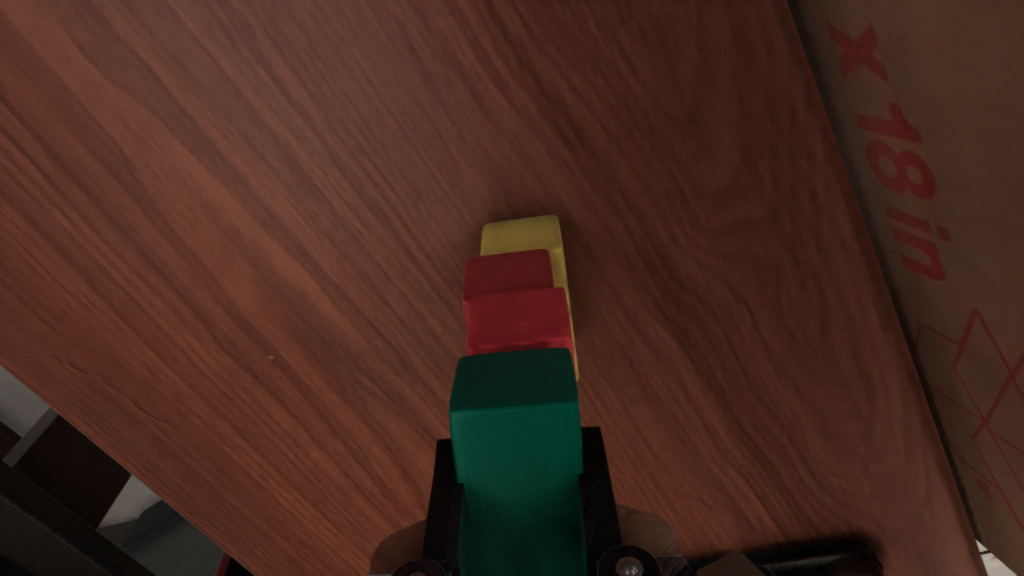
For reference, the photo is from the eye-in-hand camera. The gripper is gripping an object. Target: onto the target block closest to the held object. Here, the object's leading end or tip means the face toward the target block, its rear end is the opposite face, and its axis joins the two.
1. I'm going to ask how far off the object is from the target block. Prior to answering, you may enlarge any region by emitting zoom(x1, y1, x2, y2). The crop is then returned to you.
zoom(340, 196, 720, 576)
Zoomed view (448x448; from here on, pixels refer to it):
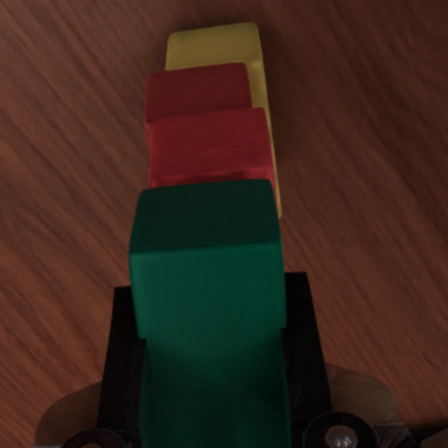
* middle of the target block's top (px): [223, 274]
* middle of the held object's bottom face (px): [216, 298]
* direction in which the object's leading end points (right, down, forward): [0.00, -0.34, 0.94]
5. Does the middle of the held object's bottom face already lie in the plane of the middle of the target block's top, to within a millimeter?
no
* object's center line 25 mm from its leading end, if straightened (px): [219, 386]
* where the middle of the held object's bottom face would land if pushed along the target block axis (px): [215, 268]
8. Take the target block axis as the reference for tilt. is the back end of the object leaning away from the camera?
no
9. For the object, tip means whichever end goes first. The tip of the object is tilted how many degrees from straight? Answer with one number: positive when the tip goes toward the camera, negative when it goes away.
-10°
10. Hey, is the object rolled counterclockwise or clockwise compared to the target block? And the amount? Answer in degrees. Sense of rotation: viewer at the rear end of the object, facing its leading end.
clockwise, 1°
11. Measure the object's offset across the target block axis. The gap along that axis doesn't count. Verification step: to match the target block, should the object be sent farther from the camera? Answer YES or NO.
YES
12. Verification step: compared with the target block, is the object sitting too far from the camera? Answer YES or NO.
NO
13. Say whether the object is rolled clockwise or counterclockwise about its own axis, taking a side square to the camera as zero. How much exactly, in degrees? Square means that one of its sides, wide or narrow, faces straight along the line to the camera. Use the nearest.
counterclockwise, 3°
